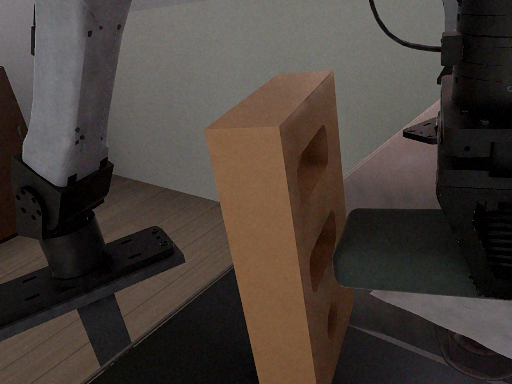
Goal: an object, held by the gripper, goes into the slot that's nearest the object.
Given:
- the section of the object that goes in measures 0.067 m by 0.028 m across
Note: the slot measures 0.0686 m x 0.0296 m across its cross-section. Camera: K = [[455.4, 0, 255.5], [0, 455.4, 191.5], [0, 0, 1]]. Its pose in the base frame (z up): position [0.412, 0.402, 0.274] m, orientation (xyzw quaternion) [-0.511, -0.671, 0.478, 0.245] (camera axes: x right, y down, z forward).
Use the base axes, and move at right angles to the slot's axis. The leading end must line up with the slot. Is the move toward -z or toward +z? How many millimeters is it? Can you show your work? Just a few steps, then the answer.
Move toward the bottom of the picture ≈ 3.1 mm, along [0.56, 0.00, -0.83]
Move away from the viewer ≈ -4.7 mm, along [-0.83, 0.00, -0.56]
z: 3.1 × -0.83 + -4.7 × -0.56 = 0.1 mm
So: 0.1 mm +z
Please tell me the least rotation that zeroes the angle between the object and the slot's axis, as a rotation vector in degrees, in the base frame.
[-1, 0, 0]
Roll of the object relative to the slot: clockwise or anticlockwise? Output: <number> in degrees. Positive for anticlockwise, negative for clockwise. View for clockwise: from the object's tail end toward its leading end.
-1
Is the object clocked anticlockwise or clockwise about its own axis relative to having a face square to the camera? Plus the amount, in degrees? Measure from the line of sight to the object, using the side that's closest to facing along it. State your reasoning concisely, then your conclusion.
Across its leading end, its midline runs from [339, 232] to [342, 257]
Square to the camera, that would run from [341, 230] to [340, 259]
So it's rolled about 33° anticlockwise
So: 33° anticlockwise
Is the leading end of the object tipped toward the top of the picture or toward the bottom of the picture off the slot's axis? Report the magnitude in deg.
1° down
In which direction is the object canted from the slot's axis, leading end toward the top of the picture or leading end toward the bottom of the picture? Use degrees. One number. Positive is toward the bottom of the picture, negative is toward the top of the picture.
1
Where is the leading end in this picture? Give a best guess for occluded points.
[340, 244]
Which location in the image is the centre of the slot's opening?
[324, 248]
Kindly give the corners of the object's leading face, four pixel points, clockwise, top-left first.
[347, 211], [350, 234], [332, 283], [329, 256]
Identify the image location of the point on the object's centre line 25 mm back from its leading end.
[379, 246]
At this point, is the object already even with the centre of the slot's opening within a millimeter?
No
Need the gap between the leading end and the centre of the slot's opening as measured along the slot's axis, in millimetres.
9.9
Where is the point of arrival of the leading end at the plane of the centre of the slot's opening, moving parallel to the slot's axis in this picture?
[326, 243]
